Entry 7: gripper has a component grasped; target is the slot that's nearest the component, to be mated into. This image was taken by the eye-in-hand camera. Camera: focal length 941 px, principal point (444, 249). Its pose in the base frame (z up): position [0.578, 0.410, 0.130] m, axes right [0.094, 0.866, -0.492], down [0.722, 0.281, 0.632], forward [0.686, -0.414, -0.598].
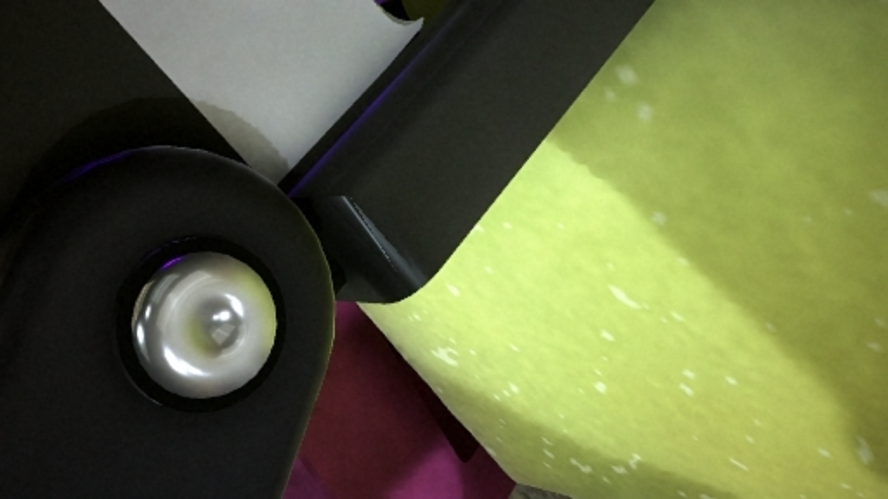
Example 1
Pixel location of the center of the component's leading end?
(408, 255)
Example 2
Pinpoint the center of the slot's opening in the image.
(399, 241)
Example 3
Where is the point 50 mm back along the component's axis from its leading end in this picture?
(738, 243)
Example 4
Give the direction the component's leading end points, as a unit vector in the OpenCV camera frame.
[-0.58, 0.02, 0.81]
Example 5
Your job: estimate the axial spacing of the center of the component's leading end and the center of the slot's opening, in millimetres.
7.3 mm
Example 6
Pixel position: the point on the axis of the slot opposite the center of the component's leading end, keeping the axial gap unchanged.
(439, 240)
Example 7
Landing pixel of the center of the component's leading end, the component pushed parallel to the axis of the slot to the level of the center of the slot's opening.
(367, 255)
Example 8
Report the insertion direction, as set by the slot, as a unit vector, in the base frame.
[0.39, -0.92, 0.00]
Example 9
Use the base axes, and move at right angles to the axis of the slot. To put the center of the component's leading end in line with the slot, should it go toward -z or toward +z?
-z
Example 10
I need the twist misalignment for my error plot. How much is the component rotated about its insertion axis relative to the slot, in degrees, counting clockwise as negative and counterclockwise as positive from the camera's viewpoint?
4.4°
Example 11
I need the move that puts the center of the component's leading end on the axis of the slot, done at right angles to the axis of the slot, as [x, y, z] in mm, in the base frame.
[2.2, 0.9, -6.0]
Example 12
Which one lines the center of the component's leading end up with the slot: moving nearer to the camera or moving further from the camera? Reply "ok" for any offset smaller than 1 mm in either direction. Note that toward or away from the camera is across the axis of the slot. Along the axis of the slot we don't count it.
further
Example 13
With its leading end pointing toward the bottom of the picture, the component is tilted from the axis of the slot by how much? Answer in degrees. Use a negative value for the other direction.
0.5
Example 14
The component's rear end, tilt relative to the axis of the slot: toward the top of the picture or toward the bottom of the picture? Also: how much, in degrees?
up, 0.5°
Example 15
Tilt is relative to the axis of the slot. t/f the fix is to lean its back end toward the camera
false
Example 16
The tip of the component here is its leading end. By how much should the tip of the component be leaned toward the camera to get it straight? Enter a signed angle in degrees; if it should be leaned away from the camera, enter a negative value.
13.9°
